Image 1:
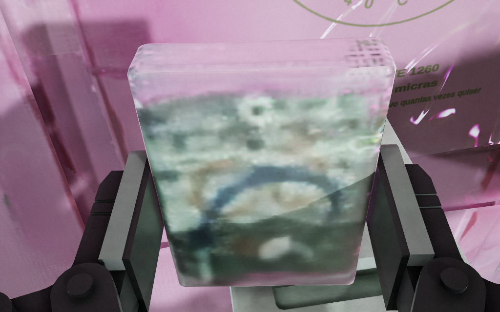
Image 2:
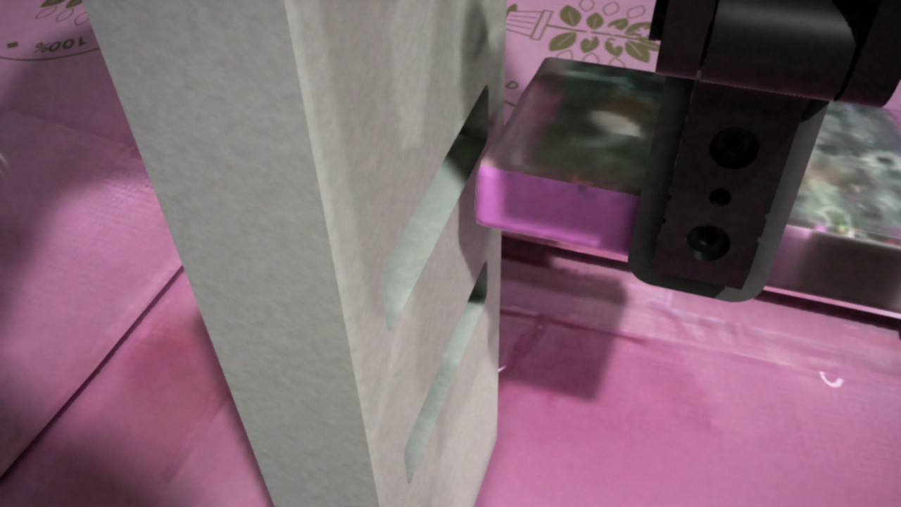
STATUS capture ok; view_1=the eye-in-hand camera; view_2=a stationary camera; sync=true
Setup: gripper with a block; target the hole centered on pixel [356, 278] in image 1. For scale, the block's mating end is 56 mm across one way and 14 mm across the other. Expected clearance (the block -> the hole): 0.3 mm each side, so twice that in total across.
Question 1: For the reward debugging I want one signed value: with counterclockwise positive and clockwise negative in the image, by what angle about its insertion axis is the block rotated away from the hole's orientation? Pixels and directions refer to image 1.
-9°

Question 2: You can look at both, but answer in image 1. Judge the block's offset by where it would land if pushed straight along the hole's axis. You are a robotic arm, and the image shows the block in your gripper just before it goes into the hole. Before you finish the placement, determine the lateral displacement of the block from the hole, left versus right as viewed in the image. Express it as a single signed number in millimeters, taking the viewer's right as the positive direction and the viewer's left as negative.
-29.6 mm

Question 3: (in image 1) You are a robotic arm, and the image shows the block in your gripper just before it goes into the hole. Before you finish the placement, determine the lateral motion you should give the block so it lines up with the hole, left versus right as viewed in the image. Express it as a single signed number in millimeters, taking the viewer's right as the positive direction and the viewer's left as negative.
+29.6 mm

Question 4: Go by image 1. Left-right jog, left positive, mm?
-29.6 mm
